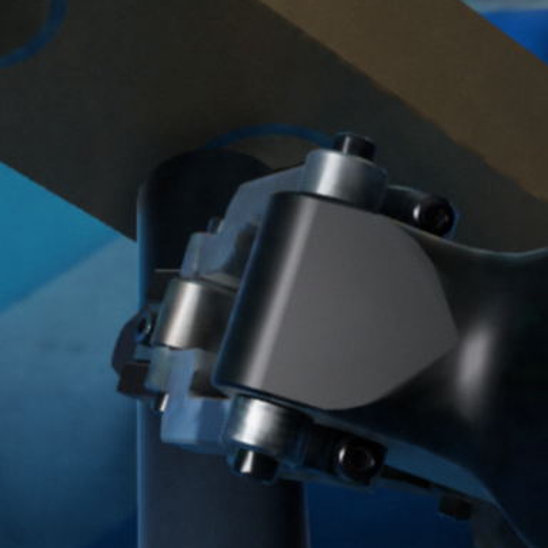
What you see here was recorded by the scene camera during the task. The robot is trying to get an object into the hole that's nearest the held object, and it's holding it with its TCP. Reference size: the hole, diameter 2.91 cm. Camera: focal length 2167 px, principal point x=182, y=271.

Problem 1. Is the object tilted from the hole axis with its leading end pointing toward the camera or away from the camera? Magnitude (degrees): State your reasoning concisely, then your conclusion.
Leading end at x=211, y=201
50 mm back along its center line: x=219, y=418
If it were straight, that would be at x=215, y=420
The difference has a component of 1.2 px toward the camera
At about 3.76 px/mm, that's 1.2 / 3.76 = 0.3 mm
Its tail end leans asin(0.3 / 50) = 0° that way
So: 0 degrees
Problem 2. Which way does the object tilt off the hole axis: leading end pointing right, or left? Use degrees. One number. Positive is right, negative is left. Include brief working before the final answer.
Leading end at x=211, y=201
50 mm back along its center line: x=219, y=418
If it were straight, that would be at x=215, y=420
The difference has a component of 3.4 px right
At about 6.06 px/mm, that's 3.4 / 6.06 = 0.6 mm
Its tail end leans asin(0.6 / 50) = 1° that way, so its leading end points left
So: -1
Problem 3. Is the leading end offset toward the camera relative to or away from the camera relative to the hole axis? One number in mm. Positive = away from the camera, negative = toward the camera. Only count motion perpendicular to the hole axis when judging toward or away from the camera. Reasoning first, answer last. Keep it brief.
Leading end at x=211, y=201, hole at x=270, y=190
Gap along the axis ≈ 15.4 mm
Pushed straight in, it lands at x=210, y=141
Its miss has a component of 50.2 px toward the camera
Scale that way ≈ 3.77 px/mm
Offset = 50.2 / 3.77 = 13.3 mm
So: -13.3
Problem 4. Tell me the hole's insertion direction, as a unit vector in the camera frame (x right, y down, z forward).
[-0.01, -0.74, 0.67]
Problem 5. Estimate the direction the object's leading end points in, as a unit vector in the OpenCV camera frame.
[-0.02, -0.74, 0.68]
